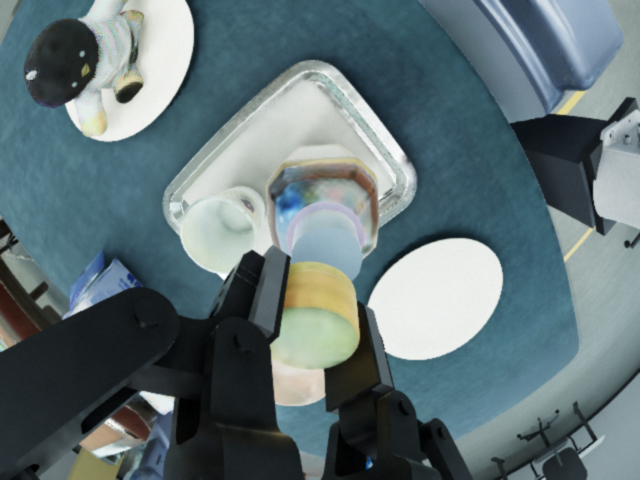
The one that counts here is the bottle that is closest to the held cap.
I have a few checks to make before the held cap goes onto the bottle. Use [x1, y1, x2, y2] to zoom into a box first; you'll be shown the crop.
[230, 210, 410, 390]
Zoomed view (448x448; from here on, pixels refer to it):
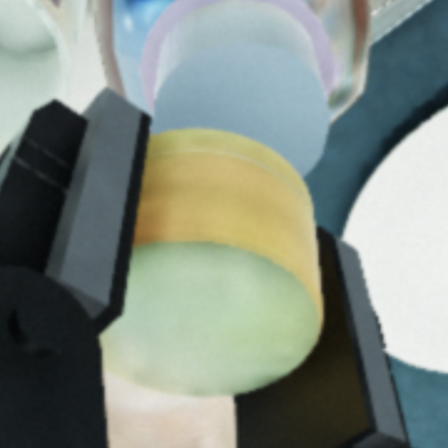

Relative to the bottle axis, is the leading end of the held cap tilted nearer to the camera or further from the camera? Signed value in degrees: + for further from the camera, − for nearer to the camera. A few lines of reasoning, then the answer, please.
If it were straight, the held cap would be seen about 36° from end-on
It's seen about 42° from end-on
Its back end leans 42 - 36 = 6° further from the camera, so its leading end points nearer to the camera
Answer: -6

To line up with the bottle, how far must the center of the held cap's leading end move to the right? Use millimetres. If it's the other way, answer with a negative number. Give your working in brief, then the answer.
Leading end at [200, 219], bottle at [241, 126]
Gap along the axis ≈ 10.3 mm
Pushed straight on, it lands at [201, 180]
Its miss has a component of 40.5 px to the left
Scale that way ≈ 6.59 px/mm
Offset = 40.5 / 6.59 = 6.1 mm
Answer: 6.1

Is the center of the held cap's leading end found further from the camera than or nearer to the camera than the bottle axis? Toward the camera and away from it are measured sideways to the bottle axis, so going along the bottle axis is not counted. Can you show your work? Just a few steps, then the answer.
Leading end at [200, 219], bottle at [241, 126]
Gap along the axis ≈ 10.3 mm
Pushed straight on, it lands at [201, 180]
Its miss has a component of 53.8 px further from the camera
Scale that way ≈ 5.67 px/mm
Offset = 53.8 / 5.67 = 9.5 mm
Answer: Further

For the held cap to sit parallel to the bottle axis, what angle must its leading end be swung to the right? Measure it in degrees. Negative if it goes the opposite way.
-2

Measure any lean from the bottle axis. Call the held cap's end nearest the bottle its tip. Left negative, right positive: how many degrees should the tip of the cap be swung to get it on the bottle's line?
-2°

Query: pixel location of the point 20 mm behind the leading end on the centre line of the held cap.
[192, 327]

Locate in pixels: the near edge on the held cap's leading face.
[196, 126]

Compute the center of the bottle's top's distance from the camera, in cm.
10.3 cm

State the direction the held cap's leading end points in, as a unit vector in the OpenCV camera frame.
[0.02, -0.50, 0.86]
